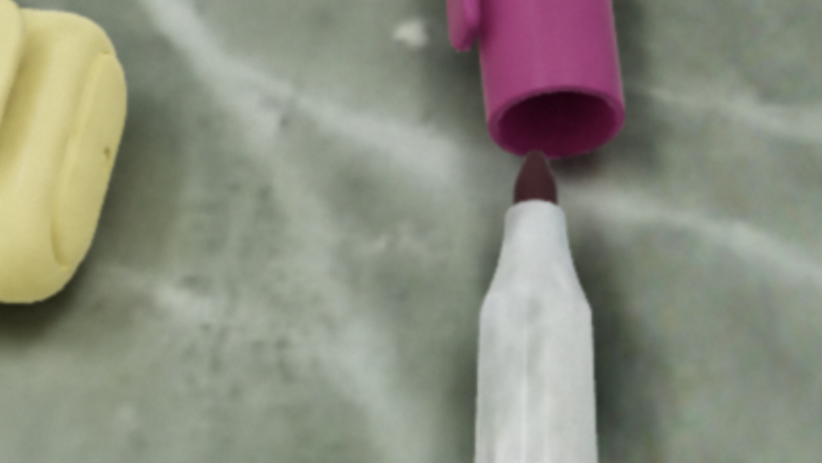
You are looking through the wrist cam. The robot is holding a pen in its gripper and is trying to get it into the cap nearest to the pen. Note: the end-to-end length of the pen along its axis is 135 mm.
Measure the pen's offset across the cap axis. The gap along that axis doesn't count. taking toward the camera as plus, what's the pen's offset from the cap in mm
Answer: +3.5 mm

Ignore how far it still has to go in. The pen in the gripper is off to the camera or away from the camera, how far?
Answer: To the camera, 3.5 mm.

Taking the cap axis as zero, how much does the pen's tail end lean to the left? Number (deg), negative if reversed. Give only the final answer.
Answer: +5

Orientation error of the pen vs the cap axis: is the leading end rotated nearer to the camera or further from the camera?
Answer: further

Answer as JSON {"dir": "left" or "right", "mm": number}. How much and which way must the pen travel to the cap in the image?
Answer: {"dir": "right", "mm": 1.9}

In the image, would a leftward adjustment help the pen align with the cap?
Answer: No
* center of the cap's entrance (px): (556,124)
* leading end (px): (535,152)
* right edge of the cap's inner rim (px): (616,117)
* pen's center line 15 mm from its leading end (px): (535,328)
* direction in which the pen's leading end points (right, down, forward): [0.02, -0.79, 0.61]
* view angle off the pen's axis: 55 degrees
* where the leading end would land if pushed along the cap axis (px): (529,103)
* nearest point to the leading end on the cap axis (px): (562,173)
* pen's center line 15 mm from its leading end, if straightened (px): (554,333)
